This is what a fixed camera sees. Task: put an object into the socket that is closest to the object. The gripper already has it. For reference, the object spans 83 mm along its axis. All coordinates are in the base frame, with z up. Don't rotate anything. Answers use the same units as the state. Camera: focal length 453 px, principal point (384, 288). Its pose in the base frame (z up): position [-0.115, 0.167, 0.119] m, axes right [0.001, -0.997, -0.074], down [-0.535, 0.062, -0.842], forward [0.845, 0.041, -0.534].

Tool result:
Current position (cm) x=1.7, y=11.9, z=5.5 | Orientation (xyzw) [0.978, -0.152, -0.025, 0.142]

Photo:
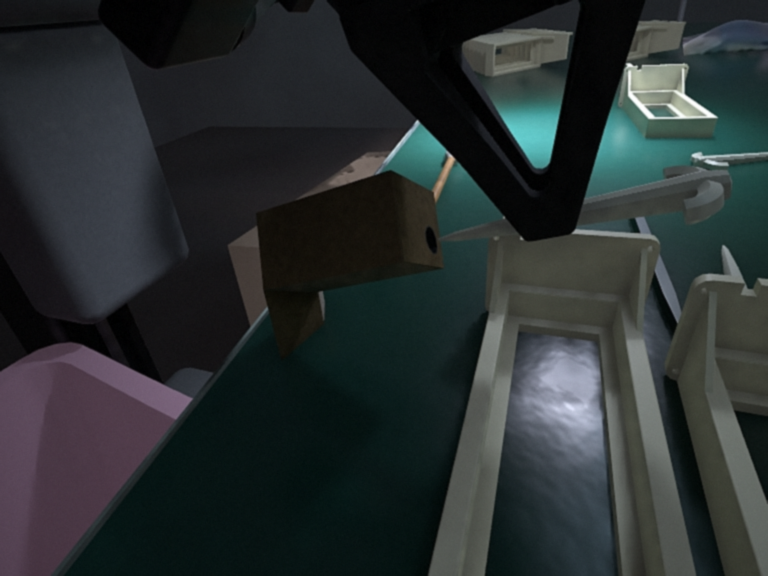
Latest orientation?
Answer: [0.978, -0.152, -0.025, 0.142]
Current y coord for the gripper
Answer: 11.9
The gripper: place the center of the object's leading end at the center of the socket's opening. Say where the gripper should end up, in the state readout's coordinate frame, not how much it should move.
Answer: x=1.6, y=12.1, z=5.5
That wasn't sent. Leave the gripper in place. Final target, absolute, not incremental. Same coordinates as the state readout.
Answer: x=1.7, y=11.9, z=5.5
